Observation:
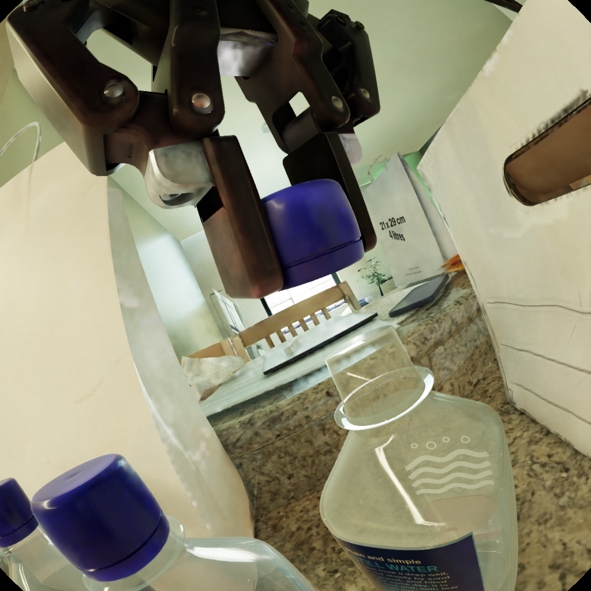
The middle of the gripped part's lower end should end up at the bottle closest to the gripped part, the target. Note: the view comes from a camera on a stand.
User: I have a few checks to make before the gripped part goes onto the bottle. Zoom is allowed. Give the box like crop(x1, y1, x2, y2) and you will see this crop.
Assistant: crop(150, 160, 440, 450)
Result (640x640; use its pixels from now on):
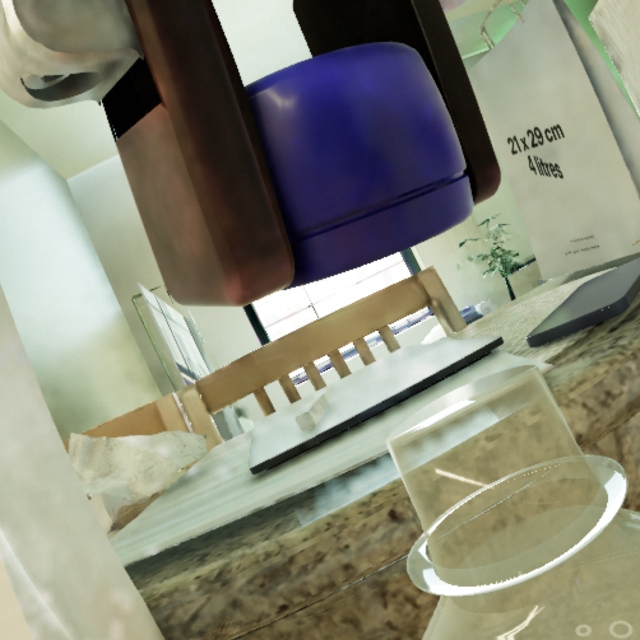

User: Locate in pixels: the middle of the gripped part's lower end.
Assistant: (365, 250)

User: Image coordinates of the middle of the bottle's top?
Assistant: (460, 404)

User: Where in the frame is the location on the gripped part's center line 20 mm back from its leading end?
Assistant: (307, 98)

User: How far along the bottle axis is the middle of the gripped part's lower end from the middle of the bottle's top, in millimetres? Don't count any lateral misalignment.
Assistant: 23.5 mm

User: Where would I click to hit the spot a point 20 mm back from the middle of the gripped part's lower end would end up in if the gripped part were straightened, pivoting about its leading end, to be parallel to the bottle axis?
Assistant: (293, 112)

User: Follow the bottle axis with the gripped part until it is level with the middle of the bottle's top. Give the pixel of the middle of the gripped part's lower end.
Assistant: (450, 421)

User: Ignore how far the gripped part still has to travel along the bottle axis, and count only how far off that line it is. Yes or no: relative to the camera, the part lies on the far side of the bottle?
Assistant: No

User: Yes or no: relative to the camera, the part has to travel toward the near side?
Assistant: No

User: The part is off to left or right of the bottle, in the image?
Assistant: Left

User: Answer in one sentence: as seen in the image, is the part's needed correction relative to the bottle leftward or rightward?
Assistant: Its needed correction is rightward.

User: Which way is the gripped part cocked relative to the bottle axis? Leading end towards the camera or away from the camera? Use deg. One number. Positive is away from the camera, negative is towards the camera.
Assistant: 11

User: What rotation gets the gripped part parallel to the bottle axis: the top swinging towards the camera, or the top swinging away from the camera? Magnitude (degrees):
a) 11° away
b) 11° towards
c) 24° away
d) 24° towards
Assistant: a

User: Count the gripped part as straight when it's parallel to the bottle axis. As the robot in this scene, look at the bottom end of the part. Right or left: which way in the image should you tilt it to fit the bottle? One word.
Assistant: right

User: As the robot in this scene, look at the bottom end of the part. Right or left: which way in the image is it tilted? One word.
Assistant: left
